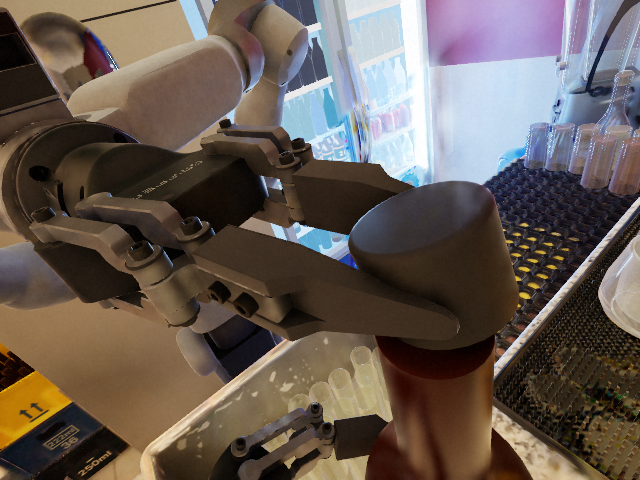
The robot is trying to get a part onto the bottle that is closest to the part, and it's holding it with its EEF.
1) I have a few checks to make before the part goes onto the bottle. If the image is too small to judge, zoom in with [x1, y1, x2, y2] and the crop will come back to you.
[280, 180, 530, 430]
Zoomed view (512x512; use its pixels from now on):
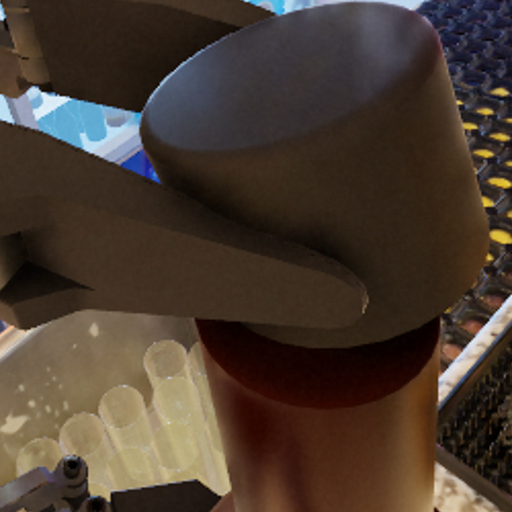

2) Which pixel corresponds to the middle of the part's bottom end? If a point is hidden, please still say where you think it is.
(337, 241)

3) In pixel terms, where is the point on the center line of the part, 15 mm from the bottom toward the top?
(298, 139)

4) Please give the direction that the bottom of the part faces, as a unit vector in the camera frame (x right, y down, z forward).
[0.44, 0.81, 0.38]

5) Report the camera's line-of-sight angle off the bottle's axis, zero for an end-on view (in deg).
39

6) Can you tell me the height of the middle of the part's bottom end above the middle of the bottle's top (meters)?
0.0055

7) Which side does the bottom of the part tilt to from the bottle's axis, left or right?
right

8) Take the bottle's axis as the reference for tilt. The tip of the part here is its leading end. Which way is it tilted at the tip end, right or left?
right

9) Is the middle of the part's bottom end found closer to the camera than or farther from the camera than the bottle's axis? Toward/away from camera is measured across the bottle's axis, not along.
farther

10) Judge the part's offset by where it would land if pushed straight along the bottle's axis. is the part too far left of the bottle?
no

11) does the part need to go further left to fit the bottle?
yes

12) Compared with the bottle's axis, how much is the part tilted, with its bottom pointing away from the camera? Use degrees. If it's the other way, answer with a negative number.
-5
